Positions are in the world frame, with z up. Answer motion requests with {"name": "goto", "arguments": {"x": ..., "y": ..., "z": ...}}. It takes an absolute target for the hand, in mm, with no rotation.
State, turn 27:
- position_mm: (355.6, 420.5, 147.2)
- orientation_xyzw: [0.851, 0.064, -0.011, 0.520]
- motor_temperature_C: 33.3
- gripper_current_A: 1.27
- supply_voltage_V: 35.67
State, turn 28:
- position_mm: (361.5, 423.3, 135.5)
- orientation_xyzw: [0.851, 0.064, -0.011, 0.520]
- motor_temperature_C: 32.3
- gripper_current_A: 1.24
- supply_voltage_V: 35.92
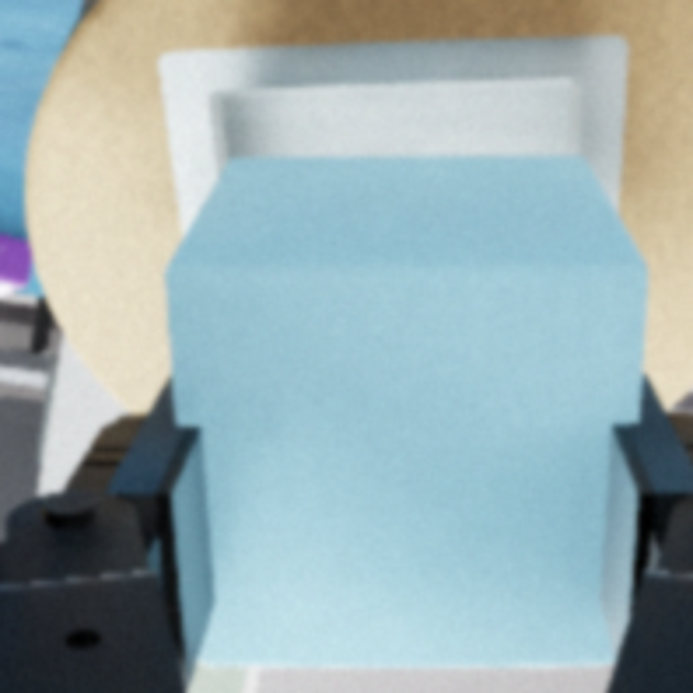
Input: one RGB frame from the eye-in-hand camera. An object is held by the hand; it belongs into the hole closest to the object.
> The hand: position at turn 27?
(355.6, 420.5, 147.2)
